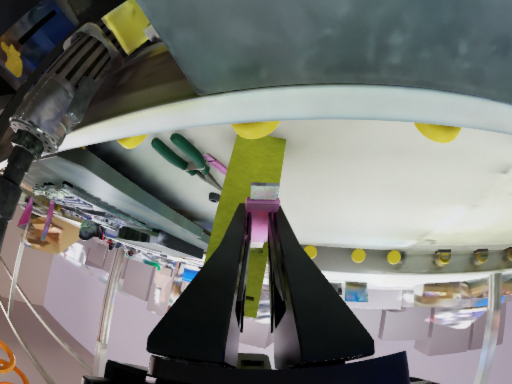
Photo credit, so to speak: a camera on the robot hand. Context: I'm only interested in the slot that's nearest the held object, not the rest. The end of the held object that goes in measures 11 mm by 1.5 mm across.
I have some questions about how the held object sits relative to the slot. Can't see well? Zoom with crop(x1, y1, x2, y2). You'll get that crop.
crop(200, 200, 300, 300)
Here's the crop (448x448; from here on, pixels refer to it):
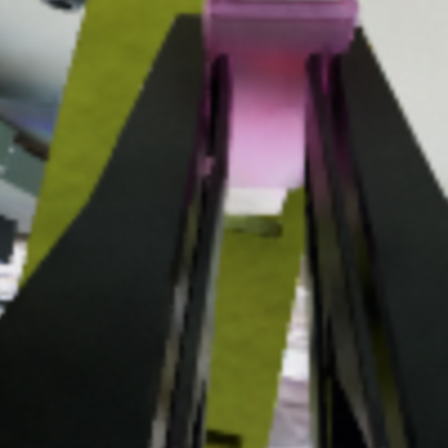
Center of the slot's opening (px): (247, 223)
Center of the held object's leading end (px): (249, 209)
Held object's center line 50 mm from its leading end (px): (262, 128)
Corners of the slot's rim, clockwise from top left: (214, 208), (283, 221), (280, 239), (211, 226)
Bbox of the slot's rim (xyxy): [211, 208, 283, 239]
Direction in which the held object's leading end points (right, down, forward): [-0.04, 0.44, 0.90]
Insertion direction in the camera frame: [-0.05, 0.38, 0.92]
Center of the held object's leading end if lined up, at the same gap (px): (248, 220)
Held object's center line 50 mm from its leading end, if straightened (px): (266, 149)
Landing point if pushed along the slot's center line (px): (248, 213)
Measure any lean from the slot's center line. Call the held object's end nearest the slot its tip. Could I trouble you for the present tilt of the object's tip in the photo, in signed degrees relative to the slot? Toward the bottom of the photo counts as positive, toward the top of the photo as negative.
+3°
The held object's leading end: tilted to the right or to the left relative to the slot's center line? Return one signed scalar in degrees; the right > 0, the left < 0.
1
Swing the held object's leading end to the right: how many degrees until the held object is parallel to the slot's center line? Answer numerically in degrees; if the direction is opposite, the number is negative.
-1
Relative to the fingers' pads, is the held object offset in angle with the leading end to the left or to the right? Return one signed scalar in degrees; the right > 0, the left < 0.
-1
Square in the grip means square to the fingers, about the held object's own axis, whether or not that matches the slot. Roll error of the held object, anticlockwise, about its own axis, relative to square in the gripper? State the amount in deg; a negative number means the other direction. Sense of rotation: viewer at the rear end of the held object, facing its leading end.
1
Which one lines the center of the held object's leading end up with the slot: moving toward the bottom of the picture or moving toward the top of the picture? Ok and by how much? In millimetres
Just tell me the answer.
Down, 2.0 mm
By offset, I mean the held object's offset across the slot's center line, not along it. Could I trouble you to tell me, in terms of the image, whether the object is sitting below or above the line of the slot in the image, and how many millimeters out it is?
Above, 2.0 mm
